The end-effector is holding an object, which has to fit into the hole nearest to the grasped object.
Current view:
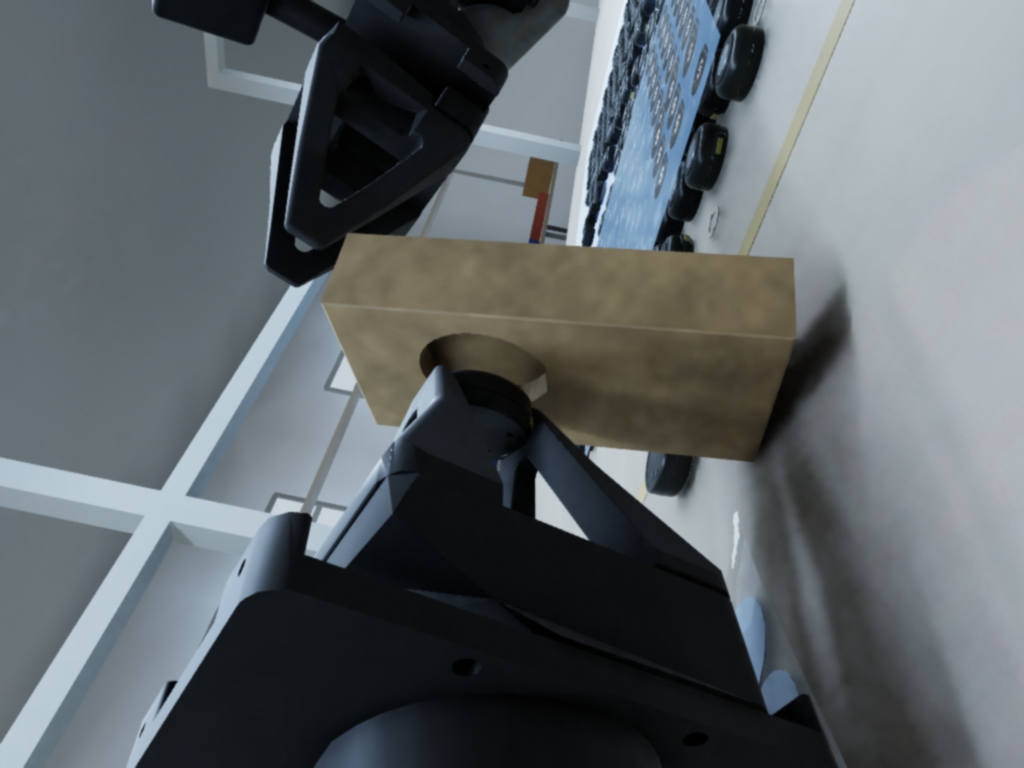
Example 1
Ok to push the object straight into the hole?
Yes. It's lined up and straight, so push it straight in.
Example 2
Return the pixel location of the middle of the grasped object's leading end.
[481, 392]
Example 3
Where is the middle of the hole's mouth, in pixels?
[484, 373]
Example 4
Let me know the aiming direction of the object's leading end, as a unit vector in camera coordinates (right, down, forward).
[0.16, -0.83, 0.54]
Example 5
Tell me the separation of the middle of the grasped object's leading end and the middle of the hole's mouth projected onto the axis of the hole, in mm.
6.3 mm
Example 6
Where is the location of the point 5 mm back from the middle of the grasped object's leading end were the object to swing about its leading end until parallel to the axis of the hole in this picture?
[477, 408]
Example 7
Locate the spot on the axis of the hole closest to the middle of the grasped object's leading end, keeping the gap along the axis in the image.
[479, 392]
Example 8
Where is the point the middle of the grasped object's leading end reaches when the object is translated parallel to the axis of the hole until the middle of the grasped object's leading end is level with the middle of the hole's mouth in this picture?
[485, 373]
